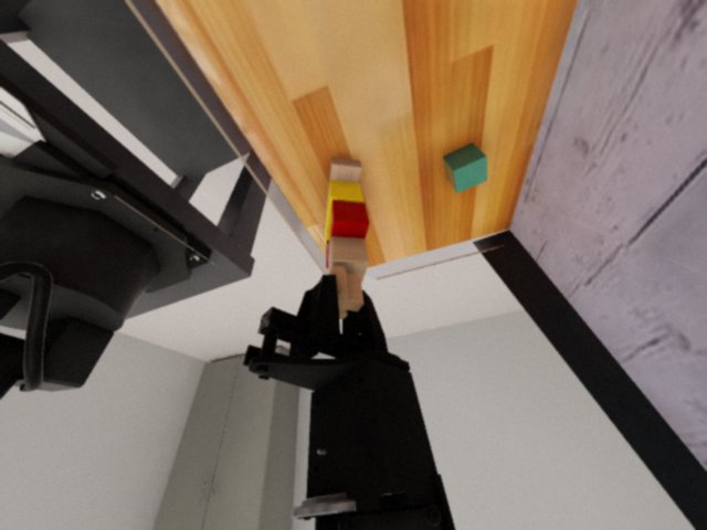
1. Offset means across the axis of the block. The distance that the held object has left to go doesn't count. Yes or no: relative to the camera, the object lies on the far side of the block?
No

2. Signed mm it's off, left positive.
8.1 mm

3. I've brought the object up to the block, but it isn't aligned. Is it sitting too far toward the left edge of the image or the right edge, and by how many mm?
The left edge, 8.1 mm

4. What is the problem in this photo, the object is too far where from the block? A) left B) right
A

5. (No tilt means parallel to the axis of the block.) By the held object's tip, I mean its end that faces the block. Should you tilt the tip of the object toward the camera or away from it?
toward

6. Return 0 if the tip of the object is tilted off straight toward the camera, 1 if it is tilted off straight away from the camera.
1

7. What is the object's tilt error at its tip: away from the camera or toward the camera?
The tip is off by 6° away from the camera.
